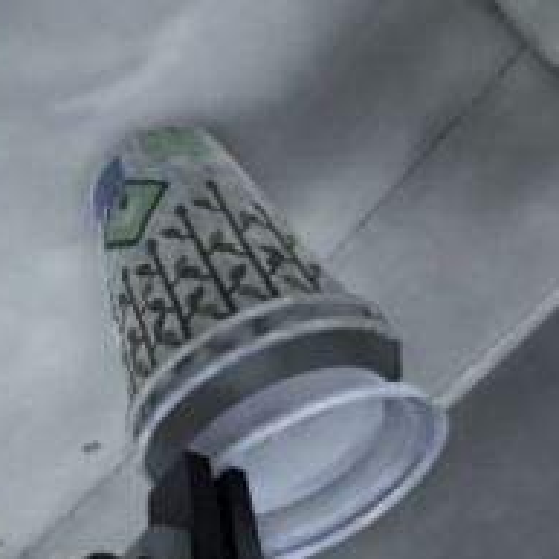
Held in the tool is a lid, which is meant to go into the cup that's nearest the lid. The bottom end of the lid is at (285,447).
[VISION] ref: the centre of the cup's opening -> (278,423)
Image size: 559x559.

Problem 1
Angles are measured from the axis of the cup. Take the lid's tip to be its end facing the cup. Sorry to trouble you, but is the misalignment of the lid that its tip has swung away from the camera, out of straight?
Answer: Yes
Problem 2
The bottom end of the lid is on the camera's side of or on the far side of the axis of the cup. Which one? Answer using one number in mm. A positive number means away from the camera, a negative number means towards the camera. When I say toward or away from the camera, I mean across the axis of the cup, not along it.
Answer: 6.8
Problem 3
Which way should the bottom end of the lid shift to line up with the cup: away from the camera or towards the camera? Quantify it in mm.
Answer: Towards, 6.8 mm
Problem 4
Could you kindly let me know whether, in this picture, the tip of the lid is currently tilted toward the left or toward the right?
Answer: The tip is tilted toward the left.
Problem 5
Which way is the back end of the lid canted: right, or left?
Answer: It's canted right.
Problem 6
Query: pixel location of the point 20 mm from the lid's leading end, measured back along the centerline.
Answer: (314,499)
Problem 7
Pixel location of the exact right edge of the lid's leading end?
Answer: (389,390)
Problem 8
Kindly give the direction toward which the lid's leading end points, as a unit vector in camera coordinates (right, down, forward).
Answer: [-0.38, -0.56, 0.73]
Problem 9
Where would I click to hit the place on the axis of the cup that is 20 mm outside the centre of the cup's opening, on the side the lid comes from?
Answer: (305,478)
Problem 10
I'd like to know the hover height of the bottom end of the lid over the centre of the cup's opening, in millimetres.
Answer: 5.4 mm
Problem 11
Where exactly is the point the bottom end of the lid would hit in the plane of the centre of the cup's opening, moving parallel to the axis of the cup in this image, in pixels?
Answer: (278,434)
